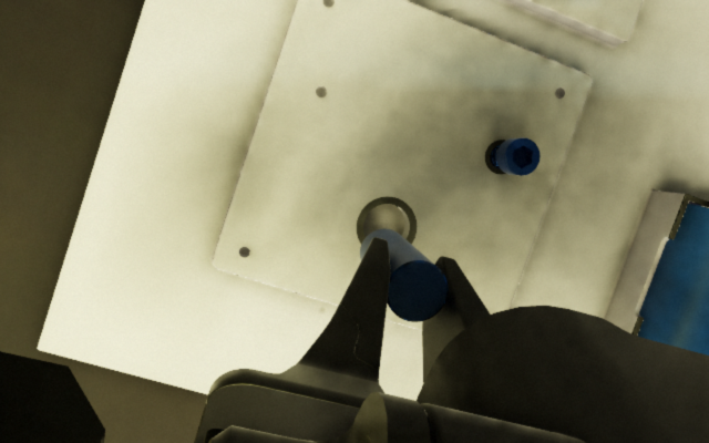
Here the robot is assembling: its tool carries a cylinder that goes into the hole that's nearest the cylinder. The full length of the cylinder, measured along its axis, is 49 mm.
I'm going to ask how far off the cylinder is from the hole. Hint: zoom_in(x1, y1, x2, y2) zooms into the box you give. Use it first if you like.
zoom_in(310, 160, 460, 310)
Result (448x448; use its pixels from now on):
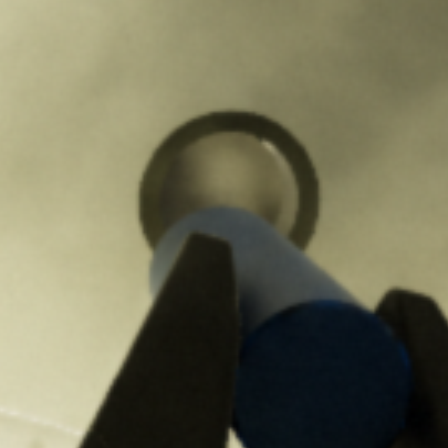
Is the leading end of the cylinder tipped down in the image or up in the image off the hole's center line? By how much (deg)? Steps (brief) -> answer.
Leading end at (219, 275)
30 mm back along its center line: (275, 339)
If it were straight, that would be at (281, 329)
The difference has a component of 10.3 px down in the image
At about 10.28 px/mm, that's 10.3 / 10.28 = 1.0 mm
Its back end leans asin(1.0 / 30) = 2° that way, so its leading end points up in the image
So: up, 2°
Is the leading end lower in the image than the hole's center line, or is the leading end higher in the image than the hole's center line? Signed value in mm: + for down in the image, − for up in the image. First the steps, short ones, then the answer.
Leading end at (219, 275), hole at (229, 202)
Gap along the axis ≈ 16.2 mm
Pushed straight in, it lands at (193, 253)
Its miss has a component of 50.0 px down in the image
Scale that way ≈ 8.17 px/mm
Offset = 50.0 / 8.17 = 6.1 mm
So: 6.1
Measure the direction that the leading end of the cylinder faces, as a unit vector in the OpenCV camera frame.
[-0.13, -0.15, 0.98]
